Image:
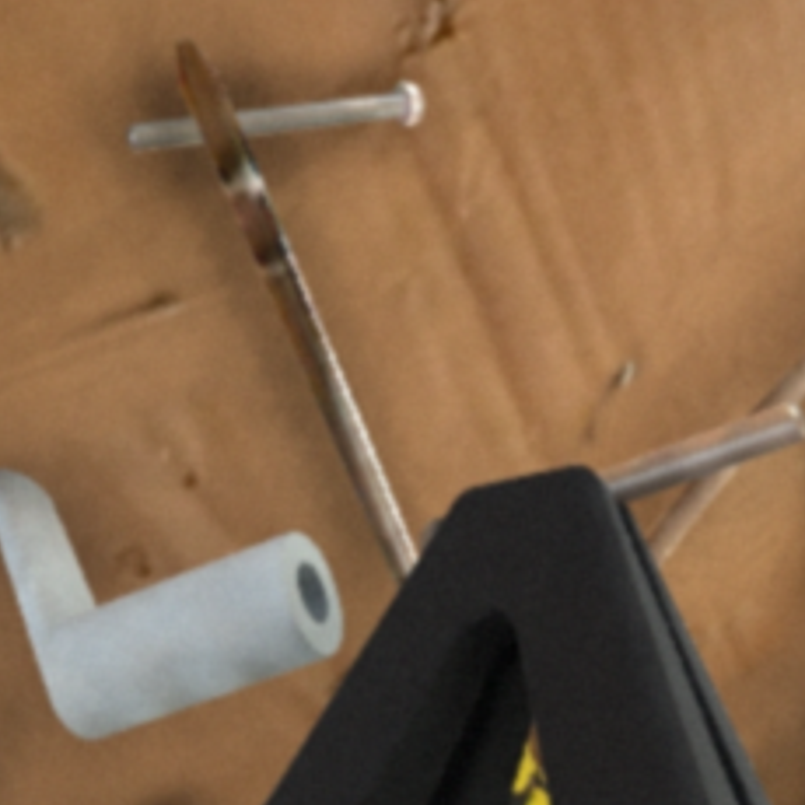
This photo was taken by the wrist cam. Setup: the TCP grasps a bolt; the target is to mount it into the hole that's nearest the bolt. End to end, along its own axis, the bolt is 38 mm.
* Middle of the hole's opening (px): [313, 592]
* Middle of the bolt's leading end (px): [426, 554]
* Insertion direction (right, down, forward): [-0.90, 0.39, 0.20]
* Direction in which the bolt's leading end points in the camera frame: [-0.81, 0.41, 0.42]
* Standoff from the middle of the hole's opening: 12.7 mm
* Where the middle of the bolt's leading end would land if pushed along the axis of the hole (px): [314, 596]
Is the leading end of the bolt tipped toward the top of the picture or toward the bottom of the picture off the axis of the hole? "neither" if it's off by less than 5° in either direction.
neither
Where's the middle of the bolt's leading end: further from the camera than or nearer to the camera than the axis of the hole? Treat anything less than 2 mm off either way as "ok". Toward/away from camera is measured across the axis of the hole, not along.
ok
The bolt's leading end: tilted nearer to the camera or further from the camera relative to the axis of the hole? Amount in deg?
Further, 13°
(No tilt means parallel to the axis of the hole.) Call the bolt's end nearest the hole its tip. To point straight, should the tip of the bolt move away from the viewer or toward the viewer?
toward
